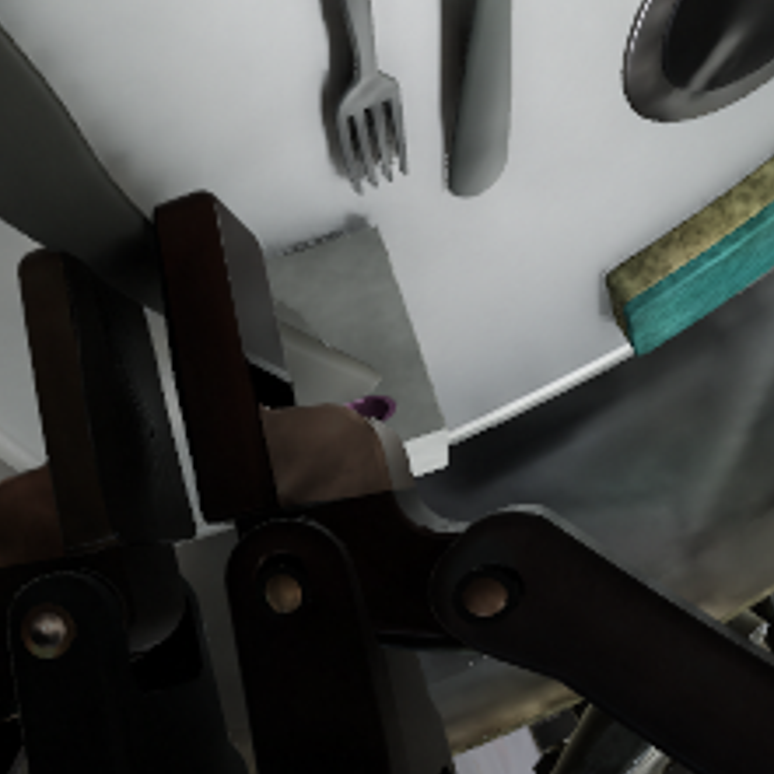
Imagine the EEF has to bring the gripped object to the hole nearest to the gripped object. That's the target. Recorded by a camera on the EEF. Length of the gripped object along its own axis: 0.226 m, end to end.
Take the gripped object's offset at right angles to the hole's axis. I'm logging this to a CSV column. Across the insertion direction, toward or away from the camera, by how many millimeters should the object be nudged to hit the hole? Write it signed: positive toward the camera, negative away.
4.8
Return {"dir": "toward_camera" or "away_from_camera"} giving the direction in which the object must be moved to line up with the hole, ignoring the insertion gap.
{"dir": "toward_camera"}
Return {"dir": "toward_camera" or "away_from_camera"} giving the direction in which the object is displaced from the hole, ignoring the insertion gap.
{"dir": "away_from_camera"}
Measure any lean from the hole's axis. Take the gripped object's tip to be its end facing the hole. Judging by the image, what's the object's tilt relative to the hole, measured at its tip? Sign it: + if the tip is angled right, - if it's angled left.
10°
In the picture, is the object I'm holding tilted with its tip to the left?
No
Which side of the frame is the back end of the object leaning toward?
Left
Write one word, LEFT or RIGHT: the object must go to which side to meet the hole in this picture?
LEFT
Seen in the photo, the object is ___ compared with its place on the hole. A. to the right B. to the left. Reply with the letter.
A
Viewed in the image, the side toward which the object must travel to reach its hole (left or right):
Left
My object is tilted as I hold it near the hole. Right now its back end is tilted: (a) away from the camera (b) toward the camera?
b
